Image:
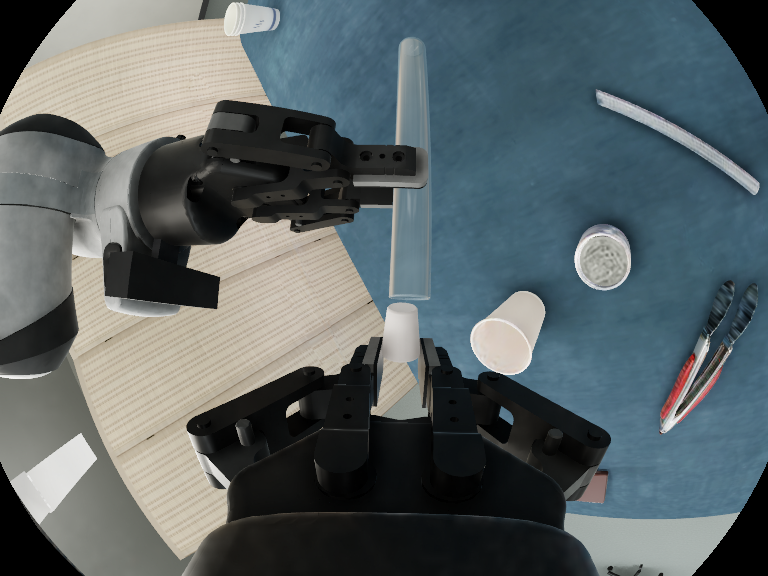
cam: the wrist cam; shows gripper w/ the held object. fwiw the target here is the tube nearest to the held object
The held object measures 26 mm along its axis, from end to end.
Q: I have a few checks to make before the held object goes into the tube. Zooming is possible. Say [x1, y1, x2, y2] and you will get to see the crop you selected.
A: [350, 280, 460, 390]
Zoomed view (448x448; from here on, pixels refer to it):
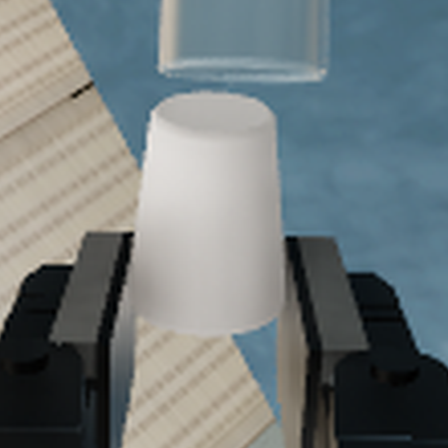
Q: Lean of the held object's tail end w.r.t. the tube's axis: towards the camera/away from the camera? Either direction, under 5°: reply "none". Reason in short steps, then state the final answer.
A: If it were straight, the held object would be seen about 87° from end-on
It's seen about 110° from end-on
Its tail end leans 110 - 87 = 23° away from the camera, so its leading end points towards the camera
Answer: Away
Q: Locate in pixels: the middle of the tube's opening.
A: (242, 75)
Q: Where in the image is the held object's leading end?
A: (213, 110)
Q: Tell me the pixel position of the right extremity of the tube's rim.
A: (318, 78)
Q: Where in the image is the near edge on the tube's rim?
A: (244, 68)
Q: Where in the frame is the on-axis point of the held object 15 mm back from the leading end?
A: (209, 221)
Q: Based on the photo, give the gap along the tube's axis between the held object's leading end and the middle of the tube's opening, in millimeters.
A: 4.6 mm
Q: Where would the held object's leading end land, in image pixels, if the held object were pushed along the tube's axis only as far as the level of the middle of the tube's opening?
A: (214, 73)
